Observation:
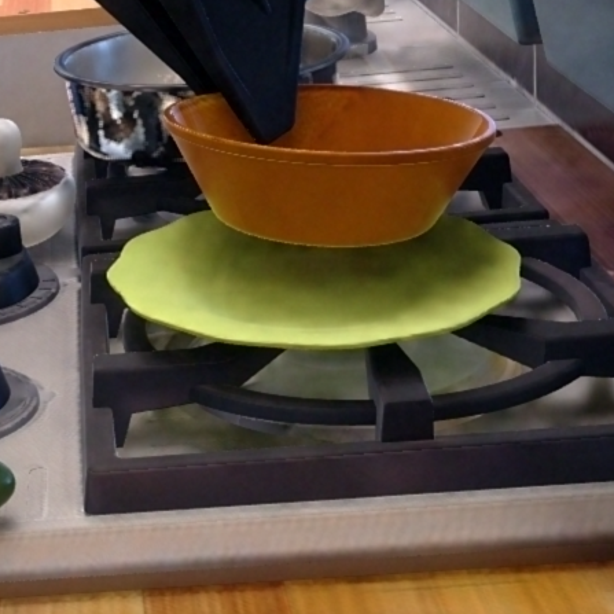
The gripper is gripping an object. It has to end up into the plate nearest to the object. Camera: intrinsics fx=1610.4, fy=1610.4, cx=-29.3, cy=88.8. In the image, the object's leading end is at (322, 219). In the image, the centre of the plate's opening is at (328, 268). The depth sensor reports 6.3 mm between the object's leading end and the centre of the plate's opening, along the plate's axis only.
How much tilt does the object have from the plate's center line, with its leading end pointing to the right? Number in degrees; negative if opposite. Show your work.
Leading end at (322, 219)
20 mm back along its center line: (325, 141)
If it were straight, that would be at (318, 142)
The difference has a component of 7.9 px to the right
At about 4.13 px/mm, that's 7.9 / 4.13 = 1.9 mm
Its top leans asin(1.9 / 20) = 5° that way, so its leading end points to the left
So: -5
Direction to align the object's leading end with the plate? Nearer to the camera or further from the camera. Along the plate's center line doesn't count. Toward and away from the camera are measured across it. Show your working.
Leading end at (322, 219), plate at (328, 268)
Gap along the axis ≈ 6.3 mm
Pushed straight in, it lands at (323, 242)
Its miss has a component of 25.6 px further from the camera
Scale that way ≈ 1.41 px/mm
Offset = 25.6 / 1.41 = 18.2 mm
So: nearer
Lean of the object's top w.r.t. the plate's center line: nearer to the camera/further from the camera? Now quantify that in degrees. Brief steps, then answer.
If it were straight, the object would be seen about 71° from end-on
It's seen about 75° from end-on
Its top leans 75 - 71 = 4° further from the camera, so its leading end points nearer to the camera
So: 4° further
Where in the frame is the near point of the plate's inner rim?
(332, 334)
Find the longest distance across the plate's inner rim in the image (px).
341
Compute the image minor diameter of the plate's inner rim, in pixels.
118
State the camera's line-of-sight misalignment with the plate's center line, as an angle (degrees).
69
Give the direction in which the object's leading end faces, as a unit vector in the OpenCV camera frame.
[0.00, 0.98, 0.19]
